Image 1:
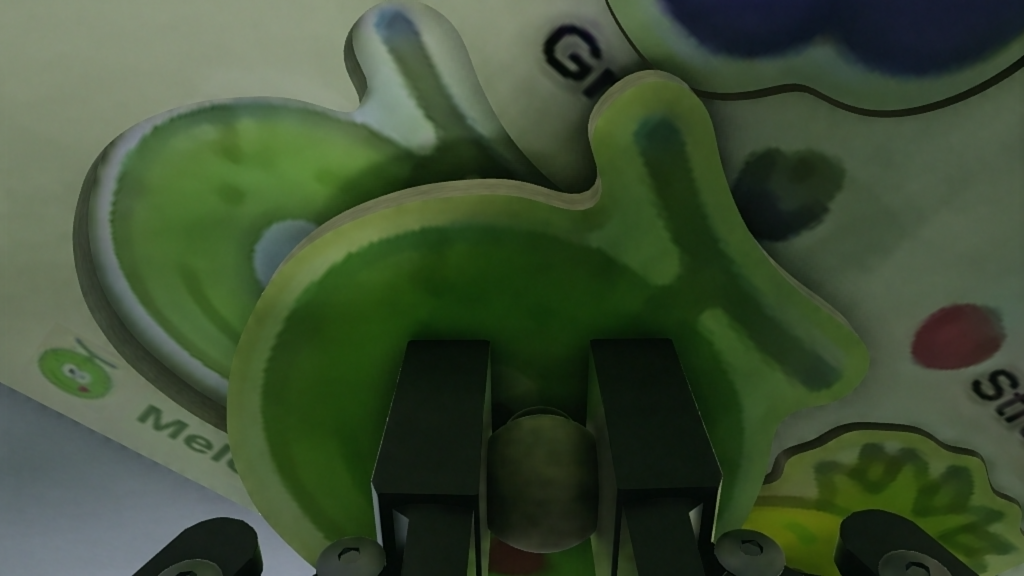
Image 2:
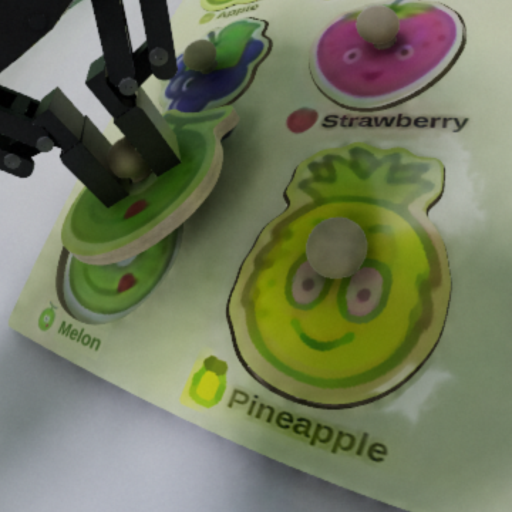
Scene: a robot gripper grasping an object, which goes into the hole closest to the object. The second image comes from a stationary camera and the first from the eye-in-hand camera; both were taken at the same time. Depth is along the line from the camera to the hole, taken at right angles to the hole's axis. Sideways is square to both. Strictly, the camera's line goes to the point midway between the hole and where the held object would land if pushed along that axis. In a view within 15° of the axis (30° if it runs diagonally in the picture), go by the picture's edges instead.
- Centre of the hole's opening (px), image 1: (349, 285)
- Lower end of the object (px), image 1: (541, 383)
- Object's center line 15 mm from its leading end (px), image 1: (547, 483)
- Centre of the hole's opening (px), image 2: (120, 229)
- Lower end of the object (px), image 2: (151, 177)
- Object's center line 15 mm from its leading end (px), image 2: (120, 139)
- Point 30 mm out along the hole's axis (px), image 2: (52, 179)
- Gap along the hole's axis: 11 mm
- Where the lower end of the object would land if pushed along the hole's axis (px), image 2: (174, 197)
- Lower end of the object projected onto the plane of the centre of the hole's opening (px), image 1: (545, 308)

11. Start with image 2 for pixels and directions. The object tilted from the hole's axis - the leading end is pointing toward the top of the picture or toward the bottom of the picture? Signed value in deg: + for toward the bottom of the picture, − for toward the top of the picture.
9

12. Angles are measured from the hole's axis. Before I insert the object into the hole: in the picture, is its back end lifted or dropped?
Lifted

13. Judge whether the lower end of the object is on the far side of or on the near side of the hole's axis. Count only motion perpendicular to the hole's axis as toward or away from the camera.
Near side

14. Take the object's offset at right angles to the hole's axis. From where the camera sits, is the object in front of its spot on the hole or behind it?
in front

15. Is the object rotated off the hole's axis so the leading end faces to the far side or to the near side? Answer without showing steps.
Near side

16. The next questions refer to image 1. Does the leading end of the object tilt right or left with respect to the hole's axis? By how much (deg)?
Left, 2°

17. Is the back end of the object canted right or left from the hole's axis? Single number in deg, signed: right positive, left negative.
2
